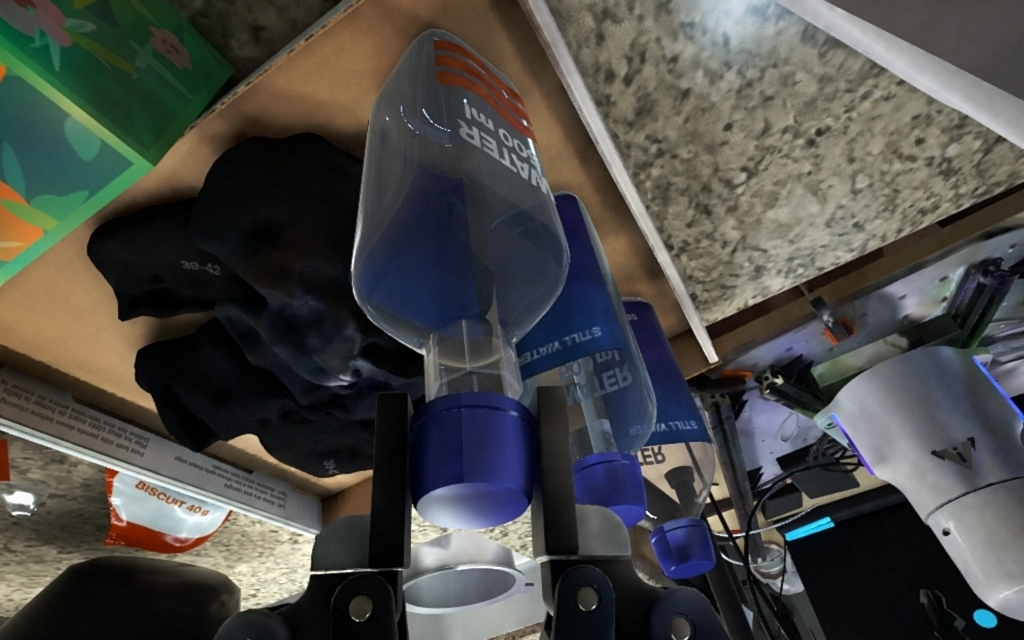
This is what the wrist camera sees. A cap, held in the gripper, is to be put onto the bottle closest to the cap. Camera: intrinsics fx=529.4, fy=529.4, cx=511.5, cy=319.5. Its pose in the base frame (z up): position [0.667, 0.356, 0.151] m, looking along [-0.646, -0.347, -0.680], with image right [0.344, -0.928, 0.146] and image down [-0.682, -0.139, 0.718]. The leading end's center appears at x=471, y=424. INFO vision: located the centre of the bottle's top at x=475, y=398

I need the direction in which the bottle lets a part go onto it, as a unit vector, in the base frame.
[0.00, 0.00, -1.00]

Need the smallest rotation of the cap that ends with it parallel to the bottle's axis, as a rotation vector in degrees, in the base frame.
[4, 3, 0]

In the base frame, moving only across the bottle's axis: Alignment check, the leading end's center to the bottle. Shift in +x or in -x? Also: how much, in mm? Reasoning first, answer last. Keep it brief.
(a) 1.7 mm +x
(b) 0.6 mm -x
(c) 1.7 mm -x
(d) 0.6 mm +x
Move right ≈ 1.6 mm, along [0.36, -0.93, 0.00]
Move away from the camera ≈ 2.5 mm, along [-0.93, -0.36, 0.00]
x: 1.6 × 0.36 + 2.5 × -0.93 = -1.7 mm
So: c

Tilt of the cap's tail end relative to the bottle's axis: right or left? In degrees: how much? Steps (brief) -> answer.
Leading end at x=471, y=424
20 mm back along its center line: x=472, y=501
If it were straight, that would be at x=480, y=499
The difference has a component of 7.5 px left
At about 4.44 px/mm, that's 7.5 / 4.44 = 1.7 mm
Its tail end leans asin(1.7 / 20) = 5° that way, so its leading end points right
So: Left, 5 degrees

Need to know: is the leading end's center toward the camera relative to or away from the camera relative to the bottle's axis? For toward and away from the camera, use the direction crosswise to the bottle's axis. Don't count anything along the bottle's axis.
Toward

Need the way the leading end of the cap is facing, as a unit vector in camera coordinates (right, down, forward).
[-0.06, -0.74, 0.67]

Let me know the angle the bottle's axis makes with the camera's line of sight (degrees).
55 degrees

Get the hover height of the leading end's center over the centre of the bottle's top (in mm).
9.6 mm

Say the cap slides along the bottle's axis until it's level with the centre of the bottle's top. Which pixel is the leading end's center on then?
x=468, y=393
